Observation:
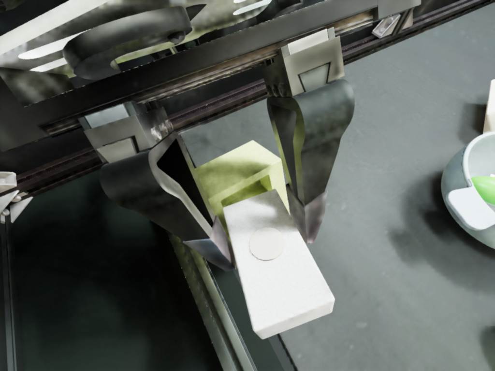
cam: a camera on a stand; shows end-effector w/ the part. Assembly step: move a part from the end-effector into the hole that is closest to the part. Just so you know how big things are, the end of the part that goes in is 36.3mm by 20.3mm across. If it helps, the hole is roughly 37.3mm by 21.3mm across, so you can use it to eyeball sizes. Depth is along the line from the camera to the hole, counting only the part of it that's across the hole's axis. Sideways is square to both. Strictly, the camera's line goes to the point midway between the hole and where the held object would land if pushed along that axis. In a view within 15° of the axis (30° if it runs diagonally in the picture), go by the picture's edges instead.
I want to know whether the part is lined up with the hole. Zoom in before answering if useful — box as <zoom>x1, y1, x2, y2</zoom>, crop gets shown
<zoom>170, 80, 430, 340</zoom>
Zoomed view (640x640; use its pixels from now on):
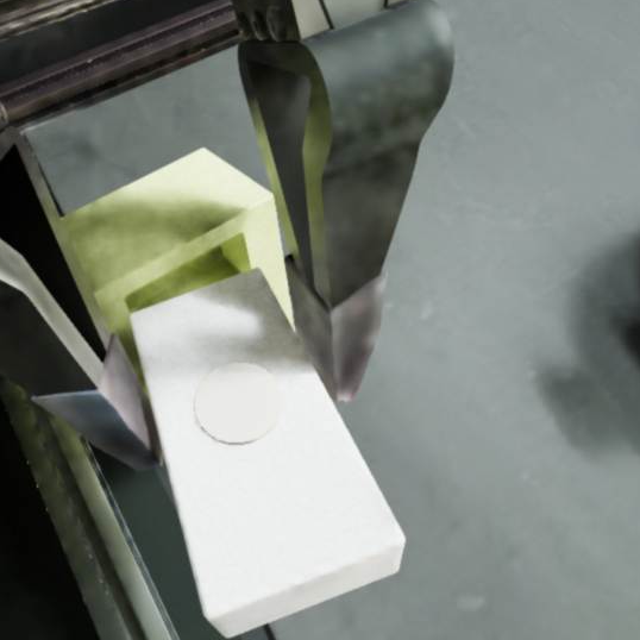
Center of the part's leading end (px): [201, 312]
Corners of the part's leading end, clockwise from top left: [127, 312], [259, 264], [268, 311], [148, 355]
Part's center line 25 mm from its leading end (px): [231, 388]
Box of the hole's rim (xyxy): [122, 231, 255, 349]
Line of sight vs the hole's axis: 45.4 deg
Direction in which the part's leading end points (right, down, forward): [-0.26, -0.65, 0.71]
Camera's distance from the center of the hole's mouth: 14.7 cm
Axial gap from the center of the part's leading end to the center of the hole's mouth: 6 mm
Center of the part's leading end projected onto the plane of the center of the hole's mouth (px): [191, 300]

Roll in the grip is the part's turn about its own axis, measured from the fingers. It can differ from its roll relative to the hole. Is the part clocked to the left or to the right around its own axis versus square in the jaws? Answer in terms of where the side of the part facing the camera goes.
Right

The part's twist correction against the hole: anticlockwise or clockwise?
The twist correction is clockwise.

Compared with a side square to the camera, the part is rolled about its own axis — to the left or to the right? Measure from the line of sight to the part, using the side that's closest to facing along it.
Right

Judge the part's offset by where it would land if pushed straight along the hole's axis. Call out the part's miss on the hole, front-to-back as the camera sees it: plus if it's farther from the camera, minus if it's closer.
+2 mm

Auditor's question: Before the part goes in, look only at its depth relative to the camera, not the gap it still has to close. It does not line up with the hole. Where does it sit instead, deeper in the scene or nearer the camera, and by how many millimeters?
Deeper in the scene, 2 mm

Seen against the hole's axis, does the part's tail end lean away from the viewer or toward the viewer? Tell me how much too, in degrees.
Away, 1.1 deg

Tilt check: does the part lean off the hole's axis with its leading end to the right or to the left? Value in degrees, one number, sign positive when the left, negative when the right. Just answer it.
-15.3

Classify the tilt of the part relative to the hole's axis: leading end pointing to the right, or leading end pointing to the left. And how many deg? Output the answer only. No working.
Right, 15.3 deg
